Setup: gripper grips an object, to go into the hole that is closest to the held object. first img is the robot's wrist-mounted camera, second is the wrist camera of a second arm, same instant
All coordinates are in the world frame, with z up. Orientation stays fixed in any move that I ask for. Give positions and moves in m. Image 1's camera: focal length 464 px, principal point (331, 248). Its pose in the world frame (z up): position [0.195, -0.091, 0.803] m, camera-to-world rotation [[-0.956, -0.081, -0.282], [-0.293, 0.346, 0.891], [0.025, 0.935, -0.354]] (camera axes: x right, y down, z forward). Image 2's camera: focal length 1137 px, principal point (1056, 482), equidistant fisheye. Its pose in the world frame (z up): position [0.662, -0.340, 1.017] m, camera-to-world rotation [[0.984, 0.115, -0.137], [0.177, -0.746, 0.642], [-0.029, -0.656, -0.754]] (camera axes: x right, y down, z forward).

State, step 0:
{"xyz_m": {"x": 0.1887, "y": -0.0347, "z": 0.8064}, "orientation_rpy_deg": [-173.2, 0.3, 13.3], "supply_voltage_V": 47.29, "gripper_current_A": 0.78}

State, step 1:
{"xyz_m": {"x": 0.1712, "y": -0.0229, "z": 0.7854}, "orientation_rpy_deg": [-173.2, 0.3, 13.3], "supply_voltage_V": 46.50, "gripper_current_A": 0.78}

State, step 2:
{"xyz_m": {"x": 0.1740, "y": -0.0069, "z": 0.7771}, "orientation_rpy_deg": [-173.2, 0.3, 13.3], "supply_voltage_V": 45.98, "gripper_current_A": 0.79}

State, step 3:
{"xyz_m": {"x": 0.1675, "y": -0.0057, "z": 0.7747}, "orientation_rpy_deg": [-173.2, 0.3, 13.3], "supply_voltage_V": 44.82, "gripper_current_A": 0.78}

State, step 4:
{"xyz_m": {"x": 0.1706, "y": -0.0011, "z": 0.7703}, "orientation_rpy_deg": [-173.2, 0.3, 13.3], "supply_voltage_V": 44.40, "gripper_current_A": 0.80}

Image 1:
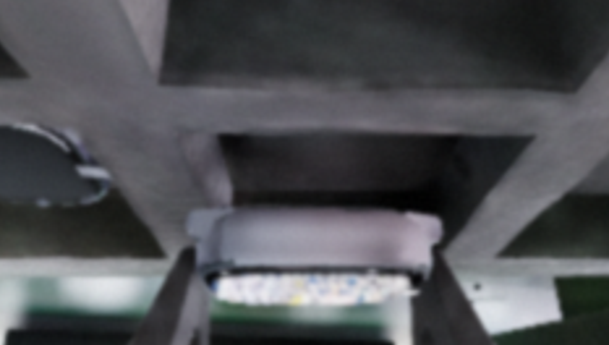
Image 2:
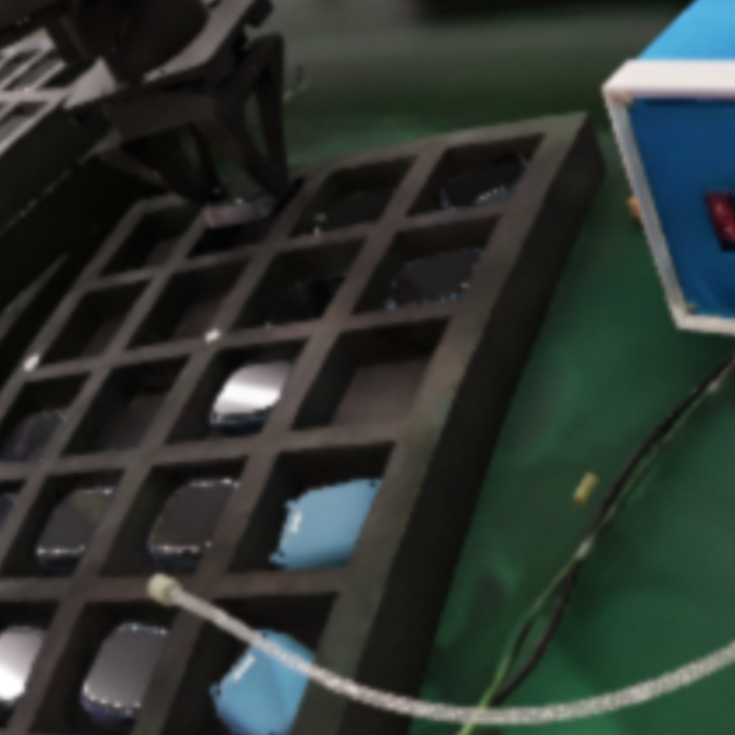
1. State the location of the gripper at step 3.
{"x": 0.1675, "y": -0.0057, "z": 0.7747}
